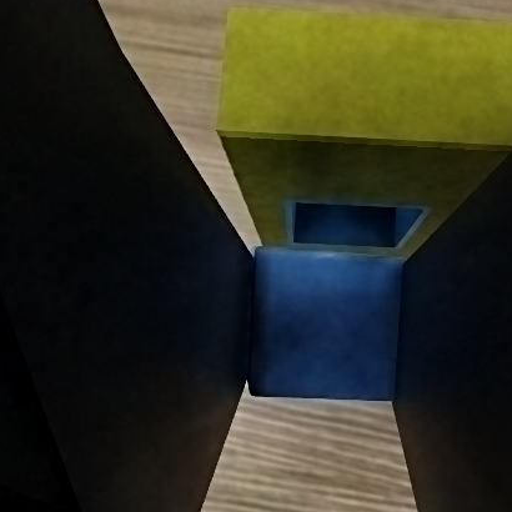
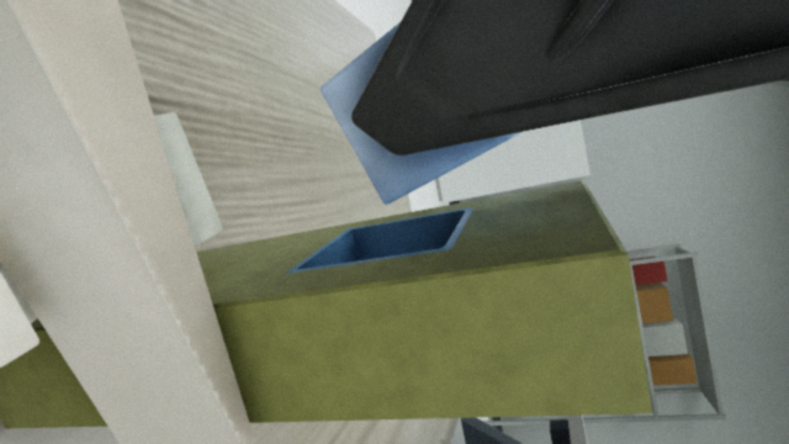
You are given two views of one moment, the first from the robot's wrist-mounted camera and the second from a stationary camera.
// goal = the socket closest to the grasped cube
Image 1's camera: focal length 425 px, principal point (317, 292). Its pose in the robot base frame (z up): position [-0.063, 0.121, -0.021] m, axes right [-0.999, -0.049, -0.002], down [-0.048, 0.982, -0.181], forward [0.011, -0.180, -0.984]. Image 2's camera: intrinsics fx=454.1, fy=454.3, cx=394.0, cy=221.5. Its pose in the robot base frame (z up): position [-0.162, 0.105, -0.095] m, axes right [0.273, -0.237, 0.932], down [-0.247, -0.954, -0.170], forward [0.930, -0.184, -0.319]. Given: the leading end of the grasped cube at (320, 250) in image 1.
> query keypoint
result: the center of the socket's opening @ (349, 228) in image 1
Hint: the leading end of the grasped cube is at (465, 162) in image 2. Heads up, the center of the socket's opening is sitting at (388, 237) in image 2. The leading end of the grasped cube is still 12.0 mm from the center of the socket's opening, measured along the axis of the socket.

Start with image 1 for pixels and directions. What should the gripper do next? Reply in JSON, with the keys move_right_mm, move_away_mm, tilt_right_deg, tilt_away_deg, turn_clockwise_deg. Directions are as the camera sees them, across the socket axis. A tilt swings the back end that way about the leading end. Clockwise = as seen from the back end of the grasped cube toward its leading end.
{"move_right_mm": 6.8, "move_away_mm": 19.3, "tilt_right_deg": 2, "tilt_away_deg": -16, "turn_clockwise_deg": -9}
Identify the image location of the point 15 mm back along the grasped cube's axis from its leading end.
(315, 318)
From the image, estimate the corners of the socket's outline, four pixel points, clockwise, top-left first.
(288, 201), (424, 208), (397, 247), (293, 242)
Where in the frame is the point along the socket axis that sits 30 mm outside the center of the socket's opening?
(345, 341)
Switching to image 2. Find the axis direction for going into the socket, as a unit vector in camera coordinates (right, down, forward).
[0.24, 0.95, 0.18]
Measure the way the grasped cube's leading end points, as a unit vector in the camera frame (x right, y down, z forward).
[0.48, 0.88, 0.06]
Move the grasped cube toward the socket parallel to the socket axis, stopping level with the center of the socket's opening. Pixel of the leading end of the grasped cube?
(476, 214)
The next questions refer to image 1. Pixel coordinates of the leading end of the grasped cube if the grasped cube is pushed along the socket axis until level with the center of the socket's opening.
(323, 198)
